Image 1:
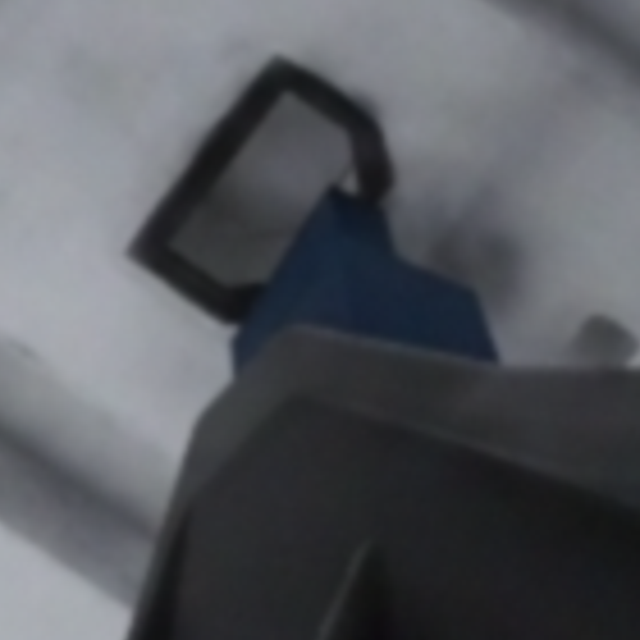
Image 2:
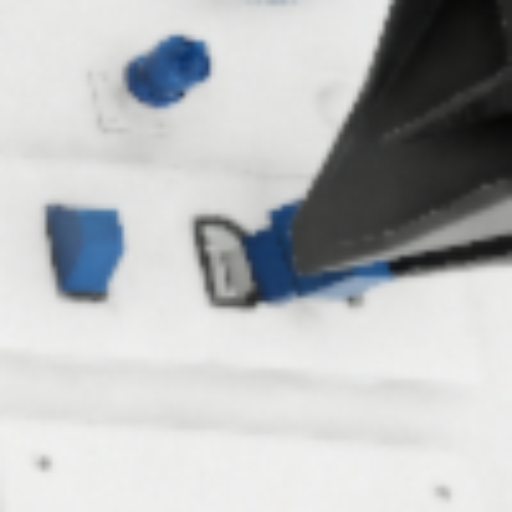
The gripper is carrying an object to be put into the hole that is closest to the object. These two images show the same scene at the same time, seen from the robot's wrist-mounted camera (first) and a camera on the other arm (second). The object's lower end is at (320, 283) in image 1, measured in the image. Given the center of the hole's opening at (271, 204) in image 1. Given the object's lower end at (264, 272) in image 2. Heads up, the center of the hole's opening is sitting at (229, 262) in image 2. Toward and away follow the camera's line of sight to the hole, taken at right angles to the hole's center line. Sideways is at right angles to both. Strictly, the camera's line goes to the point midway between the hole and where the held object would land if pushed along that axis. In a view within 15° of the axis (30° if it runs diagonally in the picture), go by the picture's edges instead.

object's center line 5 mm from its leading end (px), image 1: (327, 319)
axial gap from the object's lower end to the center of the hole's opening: 2 mm

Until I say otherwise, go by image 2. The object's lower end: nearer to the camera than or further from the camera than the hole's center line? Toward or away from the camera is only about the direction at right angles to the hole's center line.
further

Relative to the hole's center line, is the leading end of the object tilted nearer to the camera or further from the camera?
nearer

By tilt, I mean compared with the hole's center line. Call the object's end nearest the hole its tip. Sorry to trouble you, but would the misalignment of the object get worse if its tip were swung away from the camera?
No
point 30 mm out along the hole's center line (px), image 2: (307, 222)
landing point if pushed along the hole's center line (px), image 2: (260, 274)
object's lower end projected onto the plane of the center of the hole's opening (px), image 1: (323, 273)
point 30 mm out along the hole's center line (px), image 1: (200, 416)
